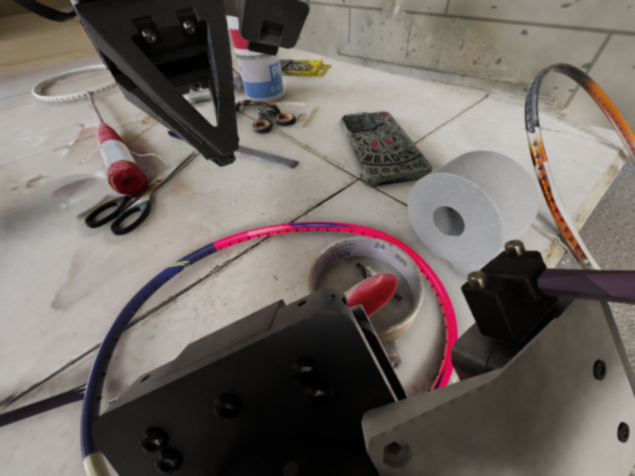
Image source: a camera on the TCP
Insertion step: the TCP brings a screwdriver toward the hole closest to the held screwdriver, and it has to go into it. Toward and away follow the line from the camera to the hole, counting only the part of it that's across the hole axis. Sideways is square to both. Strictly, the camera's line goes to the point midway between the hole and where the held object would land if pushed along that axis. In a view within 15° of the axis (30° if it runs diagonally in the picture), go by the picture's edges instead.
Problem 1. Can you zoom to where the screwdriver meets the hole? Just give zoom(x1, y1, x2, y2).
zoom(350, 140, 520, 310)
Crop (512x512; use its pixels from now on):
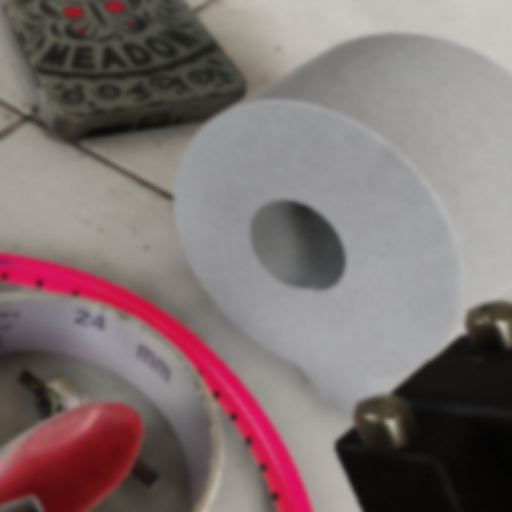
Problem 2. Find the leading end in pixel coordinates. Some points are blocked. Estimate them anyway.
(134, 415)
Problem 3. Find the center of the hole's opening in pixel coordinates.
(295, 247)
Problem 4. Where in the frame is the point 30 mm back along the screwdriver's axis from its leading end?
(29, 490)
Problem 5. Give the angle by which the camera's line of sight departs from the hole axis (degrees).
45.7 degrees
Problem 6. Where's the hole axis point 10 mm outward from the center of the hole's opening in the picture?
(269, 265)
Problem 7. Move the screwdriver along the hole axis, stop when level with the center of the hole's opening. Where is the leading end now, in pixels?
(315, 279)
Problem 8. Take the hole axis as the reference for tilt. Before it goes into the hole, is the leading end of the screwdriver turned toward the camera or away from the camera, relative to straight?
toward
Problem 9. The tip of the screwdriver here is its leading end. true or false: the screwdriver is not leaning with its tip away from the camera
true
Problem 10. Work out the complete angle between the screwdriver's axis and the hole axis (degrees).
3.4 degrees
